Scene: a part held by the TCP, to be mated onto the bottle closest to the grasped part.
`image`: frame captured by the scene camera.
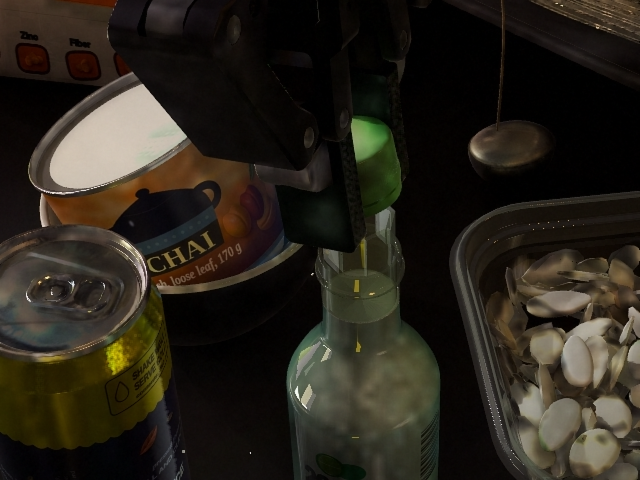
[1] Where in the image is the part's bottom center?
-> (357,192)
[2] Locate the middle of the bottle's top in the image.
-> (358,216)
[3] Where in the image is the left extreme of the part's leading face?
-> (312,199)
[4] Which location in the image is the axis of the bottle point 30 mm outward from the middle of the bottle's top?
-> (356,131)
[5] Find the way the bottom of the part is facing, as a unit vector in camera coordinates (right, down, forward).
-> [0.19, 0.78, 0.60]
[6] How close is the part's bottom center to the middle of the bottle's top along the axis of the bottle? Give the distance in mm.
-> 9 mm
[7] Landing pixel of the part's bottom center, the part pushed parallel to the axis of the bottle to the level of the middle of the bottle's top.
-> (357,215)
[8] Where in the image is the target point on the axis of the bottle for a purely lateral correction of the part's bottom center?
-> (357,193)
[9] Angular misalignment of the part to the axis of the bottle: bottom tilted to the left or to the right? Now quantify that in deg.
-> 9 deg right
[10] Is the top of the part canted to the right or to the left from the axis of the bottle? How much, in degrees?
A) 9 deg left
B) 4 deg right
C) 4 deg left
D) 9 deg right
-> A
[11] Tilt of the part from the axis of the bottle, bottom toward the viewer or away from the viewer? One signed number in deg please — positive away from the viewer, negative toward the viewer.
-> -5
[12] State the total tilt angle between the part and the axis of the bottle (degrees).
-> 10
